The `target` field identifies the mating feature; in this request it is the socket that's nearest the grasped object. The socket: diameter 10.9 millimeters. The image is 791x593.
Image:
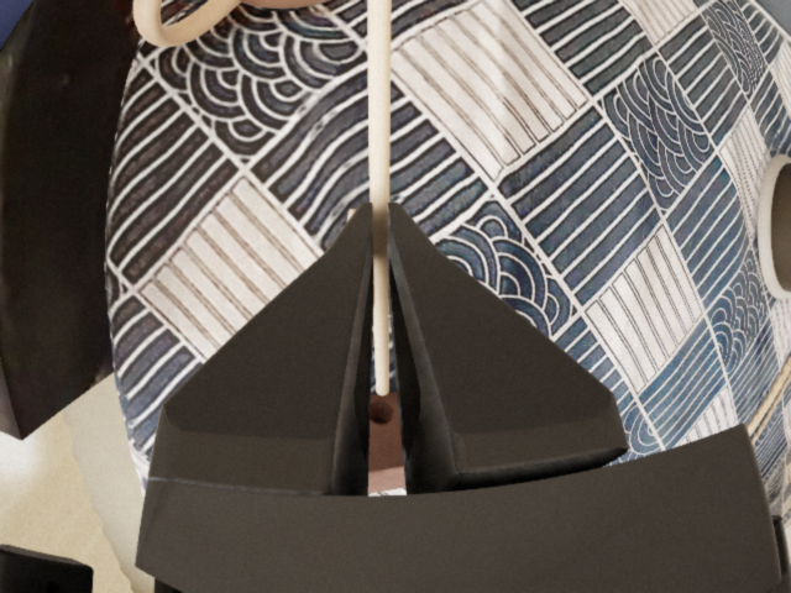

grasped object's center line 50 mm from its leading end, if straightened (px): (406, 294)
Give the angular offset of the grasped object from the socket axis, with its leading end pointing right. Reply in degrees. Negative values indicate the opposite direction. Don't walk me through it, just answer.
9
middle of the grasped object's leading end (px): (382, 391)
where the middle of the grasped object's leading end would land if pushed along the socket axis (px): (380, 397)
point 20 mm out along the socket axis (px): (388, 382)
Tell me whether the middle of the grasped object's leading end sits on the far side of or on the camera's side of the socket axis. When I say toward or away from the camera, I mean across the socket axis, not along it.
far side
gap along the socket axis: 4.6 mm
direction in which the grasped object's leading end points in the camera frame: [-0.01, 0.78, 0.62]
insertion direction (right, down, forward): [-0.17, 0.77, 0.62]
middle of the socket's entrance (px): (380, 412)
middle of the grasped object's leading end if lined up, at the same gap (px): (381, 406)
